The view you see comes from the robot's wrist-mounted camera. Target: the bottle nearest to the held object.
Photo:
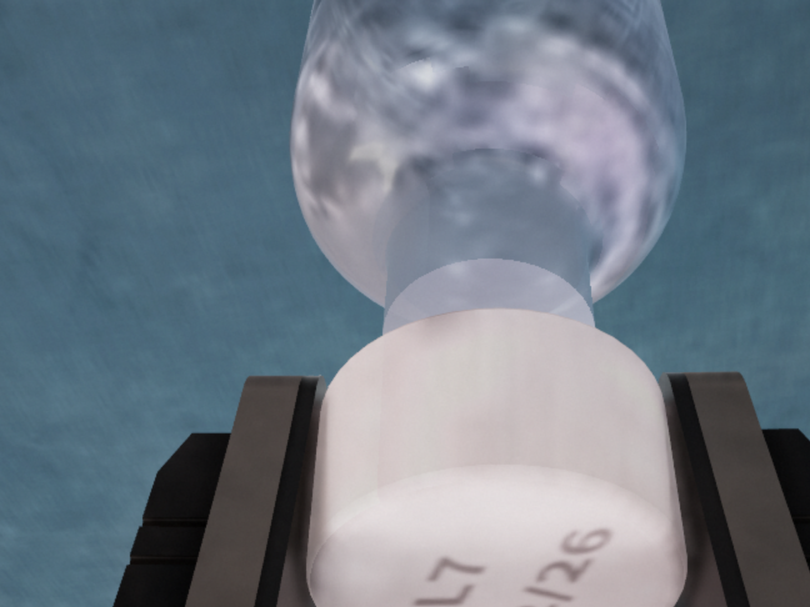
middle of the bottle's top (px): (488,339)
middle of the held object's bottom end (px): (491,429)
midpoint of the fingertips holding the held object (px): (492,489)
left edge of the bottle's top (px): (382,342)
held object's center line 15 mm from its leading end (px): (496,567)
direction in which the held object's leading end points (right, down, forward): [0.00, -0.73, 0.68]
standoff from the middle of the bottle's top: 27 mm
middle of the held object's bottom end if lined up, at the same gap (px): (493,525)

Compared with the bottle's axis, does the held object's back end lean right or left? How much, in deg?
right, 1 degree

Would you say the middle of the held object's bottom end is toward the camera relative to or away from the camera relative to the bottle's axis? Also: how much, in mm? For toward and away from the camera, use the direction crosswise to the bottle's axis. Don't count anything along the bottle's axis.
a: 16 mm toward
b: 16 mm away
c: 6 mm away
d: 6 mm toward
a

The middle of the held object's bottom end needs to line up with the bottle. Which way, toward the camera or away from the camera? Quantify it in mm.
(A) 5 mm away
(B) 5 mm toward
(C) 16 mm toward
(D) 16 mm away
D
